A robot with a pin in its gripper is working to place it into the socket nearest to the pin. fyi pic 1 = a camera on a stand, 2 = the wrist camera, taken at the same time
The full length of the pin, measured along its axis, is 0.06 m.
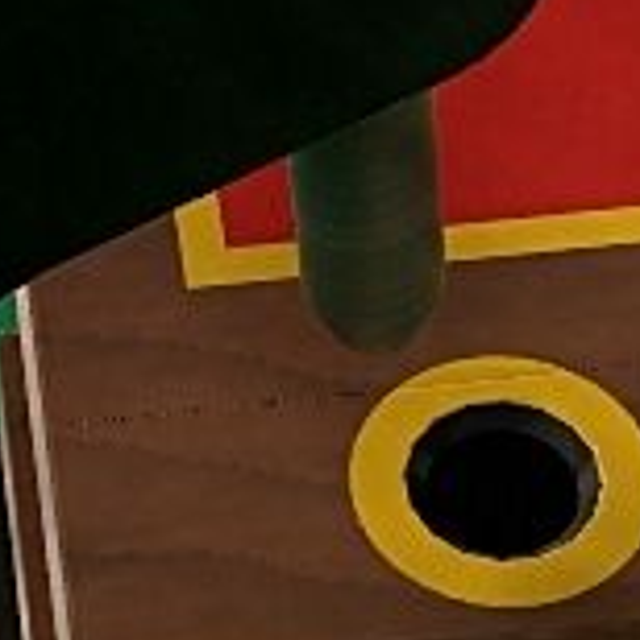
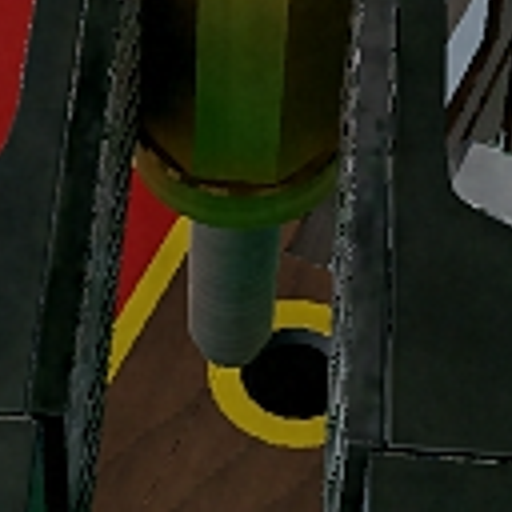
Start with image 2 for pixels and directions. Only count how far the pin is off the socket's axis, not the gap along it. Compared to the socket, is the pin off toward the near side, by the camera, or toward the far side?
Toward the near side, 3.5 mm.
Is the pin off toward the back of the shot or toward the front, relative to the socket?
Toward the front
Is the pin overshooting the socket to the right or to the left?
left
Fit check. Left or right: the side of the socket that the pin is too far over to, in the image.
Left
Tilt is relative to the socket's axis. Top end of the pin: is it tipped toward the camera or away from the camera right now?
toward
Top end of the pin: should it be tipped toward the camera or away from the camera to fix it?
away
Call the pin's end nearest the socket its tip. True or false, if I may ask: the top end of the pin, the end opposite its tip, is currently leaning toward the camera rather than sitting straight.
True
